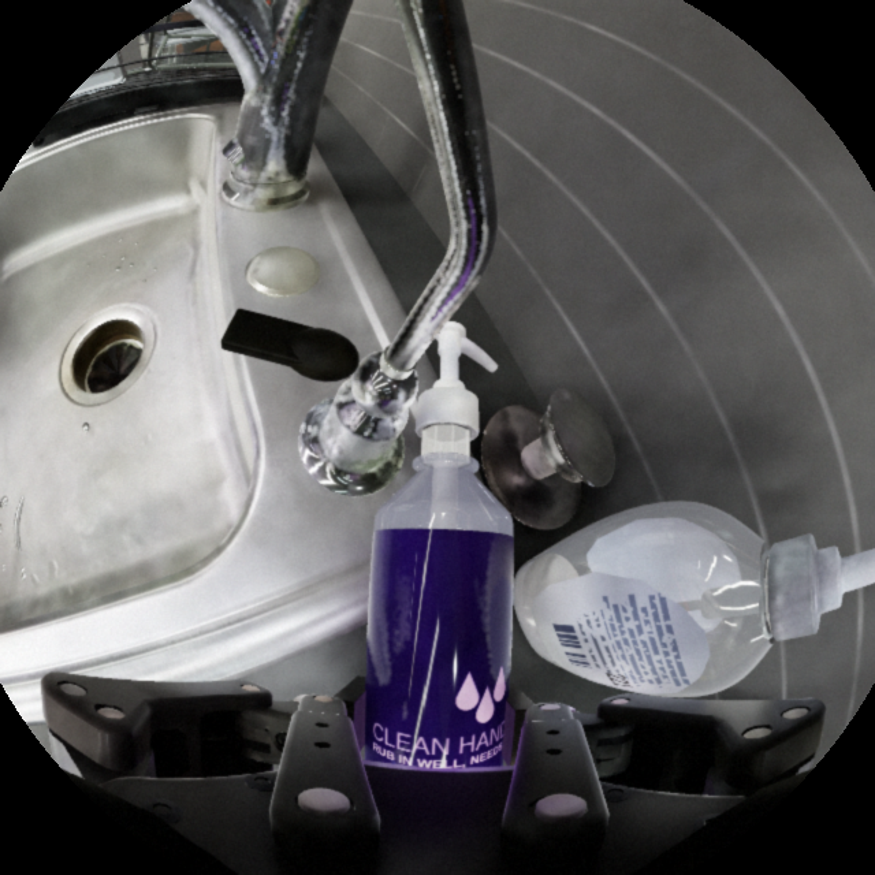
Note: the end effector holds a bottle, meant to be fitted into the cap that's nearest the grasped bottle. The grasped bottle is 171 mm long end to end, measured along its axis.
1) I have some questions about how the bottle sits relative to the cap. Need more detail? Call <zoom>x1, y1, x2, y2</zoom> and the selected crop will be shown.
<zoom>360, 390, 600, 630</zoom>
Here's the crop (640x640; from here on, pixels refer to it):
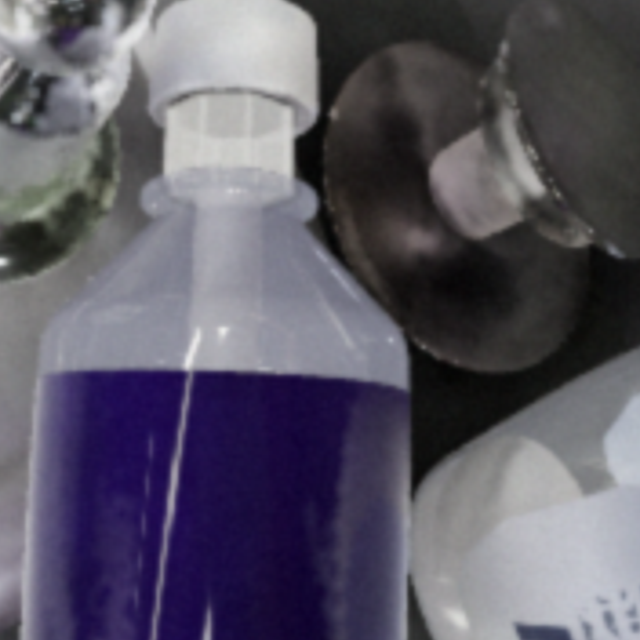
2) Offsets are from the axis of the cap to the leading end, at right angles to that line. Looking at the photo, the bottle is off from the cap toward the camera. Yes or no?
Yes
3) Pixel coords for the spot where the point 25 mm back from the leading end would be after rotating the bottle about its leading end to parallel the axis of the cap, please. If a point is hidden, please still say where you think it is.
[223, 293]
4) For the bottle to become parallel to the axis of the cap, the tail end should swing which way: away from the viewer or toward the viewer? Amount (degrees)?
1° away
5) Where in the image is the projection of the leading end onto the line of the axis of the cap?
[232, 124]
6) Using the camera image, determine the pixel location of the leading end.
[231, 118]
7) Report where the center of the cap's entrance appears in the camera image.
[232, 117]
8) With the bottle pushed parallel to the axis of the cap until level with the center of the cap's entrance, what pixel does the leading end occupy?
[232, 110]
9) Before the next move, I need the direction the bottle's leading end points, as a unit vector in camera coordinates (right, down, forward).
[0.04, -0.92, 0.39]
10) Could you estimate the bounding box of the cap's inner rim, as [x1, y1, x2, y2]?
[163, 88, 302, 142]
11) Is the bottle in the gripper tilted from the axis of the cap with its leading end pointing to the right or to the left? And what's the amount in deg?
1° left
